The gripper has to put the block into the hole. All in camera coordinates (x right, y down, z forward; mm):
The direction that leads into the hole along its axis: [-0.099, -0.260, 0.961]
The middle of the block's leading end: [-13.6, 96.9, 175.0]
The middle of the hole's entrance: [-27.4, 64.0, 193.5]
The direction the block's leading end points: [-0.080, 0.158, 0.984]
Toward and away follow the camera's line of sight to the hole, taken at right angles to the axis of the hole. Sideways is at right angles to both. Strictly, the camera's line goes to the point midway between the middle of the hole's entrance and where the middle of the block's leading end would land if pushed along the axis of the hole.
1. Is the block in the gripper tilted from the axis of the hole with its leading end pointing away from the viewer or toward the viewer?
away

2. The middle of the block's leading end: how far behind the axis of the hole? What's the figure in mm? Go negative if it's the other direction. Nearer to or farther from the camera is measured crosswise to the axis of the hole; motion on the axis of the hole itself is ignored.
+26

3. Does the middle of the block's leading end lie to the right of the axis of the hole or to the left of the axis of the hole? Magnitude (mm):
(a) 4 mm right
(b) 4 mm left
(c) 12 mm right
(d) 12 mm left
c

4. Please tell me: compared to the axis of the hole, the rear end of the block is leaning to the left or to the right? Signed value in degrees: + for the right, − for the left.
-1
